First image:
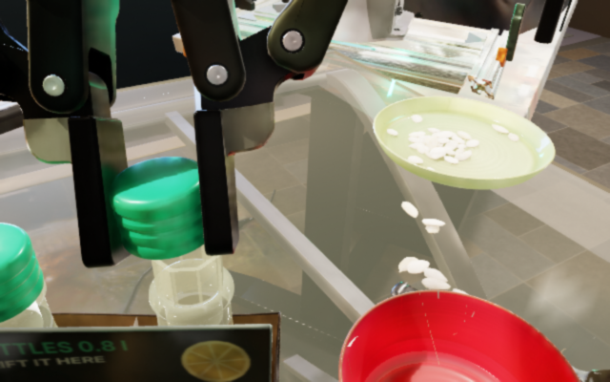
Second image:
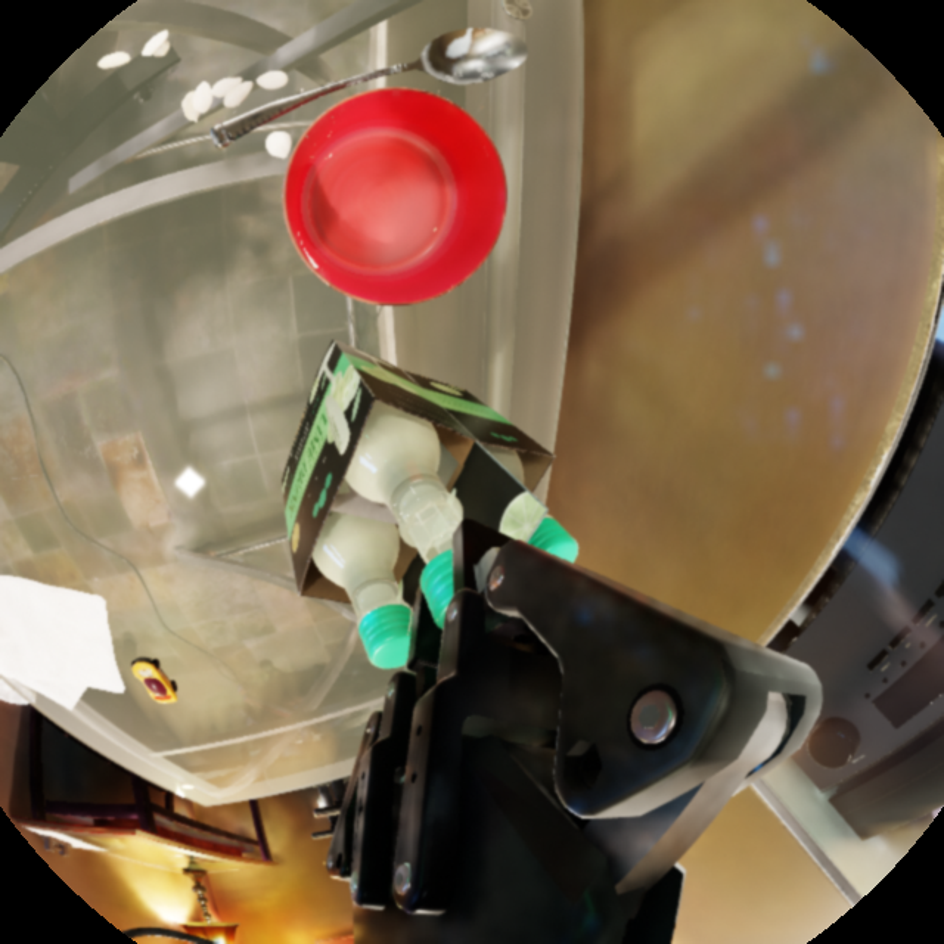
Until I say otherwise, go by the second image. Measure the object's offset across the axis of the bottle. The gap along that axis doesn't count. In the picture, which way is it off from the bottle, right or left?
left

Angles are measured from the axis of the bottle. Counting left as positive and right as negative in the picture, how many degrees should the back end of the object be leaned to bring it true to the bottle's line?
-6°

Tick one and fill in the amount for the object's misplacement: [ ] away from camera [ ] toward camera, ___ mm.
Away from camera, 3 mm

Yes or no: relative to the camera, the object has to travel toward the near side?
Yes

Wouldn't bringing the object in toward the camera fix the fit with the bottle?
Yes
